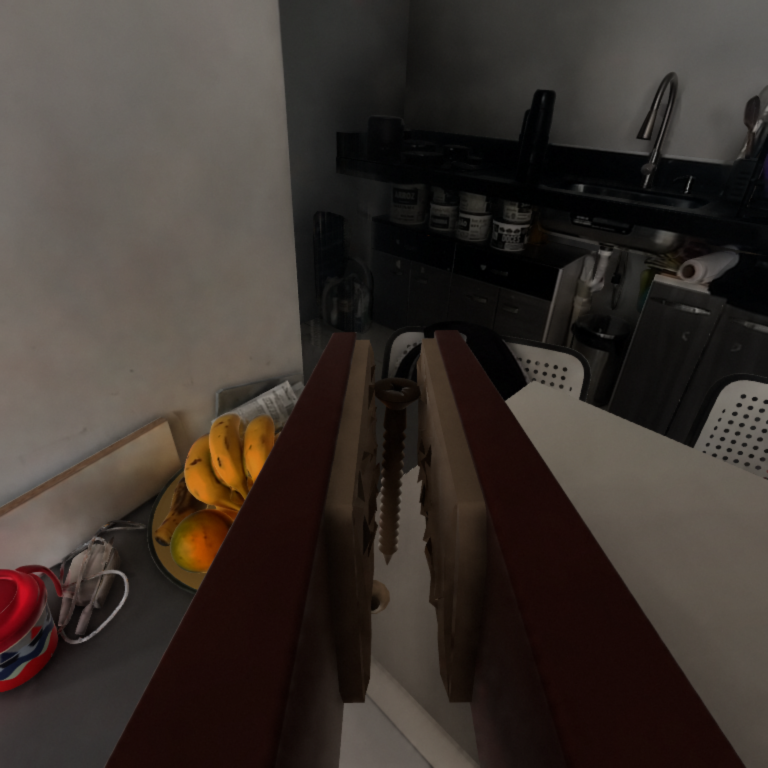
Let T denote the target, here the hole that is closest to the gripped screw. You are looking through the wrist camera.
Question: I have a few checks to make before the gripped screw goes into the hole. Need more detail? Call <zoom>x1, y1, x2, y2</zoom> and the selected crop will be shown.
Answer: <zoom>180, 320, 530, 670</zoom>
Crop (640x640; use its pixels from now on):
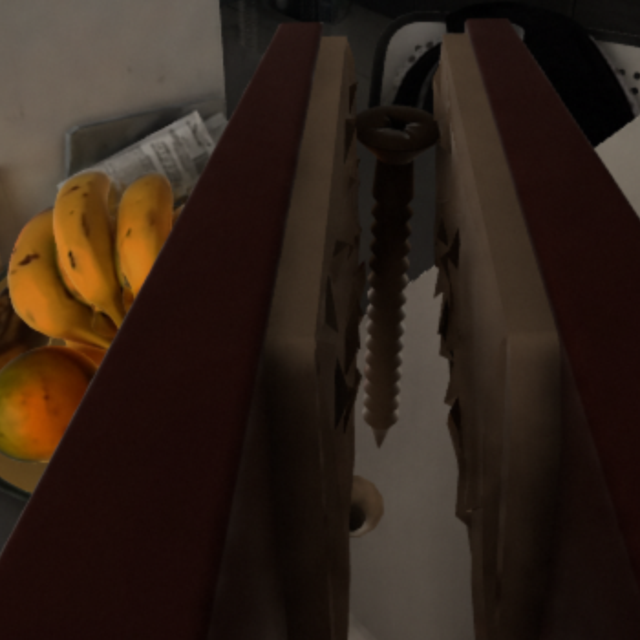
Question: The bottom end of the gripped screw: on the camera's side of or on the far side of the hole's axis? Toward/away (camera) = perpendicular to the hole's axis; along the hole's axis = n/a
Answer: camera's side
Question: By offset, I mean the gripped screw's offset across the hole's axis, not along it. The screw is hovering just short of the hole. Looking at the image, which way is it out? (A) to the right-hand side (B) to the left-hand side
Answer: A
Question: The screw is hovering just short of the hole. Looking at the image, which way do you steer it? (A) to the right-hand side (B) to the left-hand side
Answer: B
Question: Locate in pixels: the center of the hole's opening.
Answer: (349, 505)
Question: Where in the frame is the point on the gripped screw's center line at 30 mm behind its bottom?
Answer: (393, 194)
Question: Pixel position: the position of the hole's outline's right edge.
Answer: (379, 507)
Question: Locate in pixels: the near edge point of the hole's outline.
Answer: (348, 533)
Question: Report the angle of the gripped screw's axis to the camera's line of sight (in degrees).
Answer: 41.5°
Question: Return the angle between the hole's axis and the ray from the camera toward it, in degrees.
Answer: 33.2°
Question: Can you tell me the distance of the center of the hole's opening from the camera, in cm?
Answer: 10.5 cm
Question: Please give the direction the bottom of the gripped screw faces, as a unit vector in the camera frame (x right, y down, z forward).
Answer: [-0.04, 0.89, 0.46]
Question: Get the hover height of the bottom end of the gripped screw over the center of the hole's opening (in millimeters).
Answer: 15 mm
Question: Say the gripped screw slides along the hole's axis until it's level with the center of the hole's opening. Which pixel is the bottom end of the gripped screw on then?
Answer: (373, 537)
